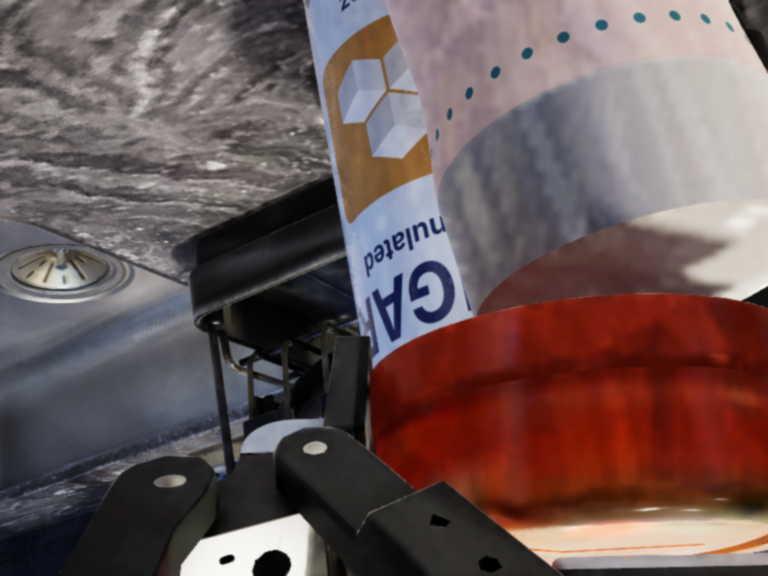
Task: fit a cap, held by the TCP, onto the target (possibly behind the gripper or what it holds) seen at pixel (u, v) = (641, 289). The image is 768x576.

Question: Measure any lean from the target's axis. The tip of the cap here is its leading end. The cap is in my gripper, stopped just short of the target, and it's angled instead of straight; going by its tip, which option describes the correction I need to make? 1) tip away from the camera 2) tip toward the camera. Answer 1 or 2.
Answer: 2
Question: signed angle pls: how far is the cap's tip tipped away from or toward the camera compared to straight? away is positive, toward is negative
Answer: +3.5°
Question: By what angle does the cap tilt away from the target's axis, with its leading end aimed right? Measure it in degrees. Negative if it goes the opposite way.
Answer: +6.8
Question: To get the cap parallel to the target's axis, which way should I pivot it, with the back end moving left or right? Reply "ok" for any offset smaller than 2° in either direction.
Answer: Right
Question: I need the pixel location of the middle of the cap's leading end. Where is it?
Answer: (575, 375)
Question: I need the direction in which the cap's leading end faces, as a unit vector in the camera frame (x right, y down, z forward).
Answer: [-0.04, -0.91, 0.42]
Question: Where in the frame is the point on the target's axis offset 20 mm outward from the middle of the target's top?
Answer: (674, 392)
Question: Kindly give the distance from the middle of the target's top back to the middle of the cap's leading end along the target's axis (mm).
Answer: 13 mm
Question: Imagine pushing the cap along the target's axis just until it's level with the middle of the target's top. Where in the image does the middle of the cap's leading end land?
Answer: (557, 310)
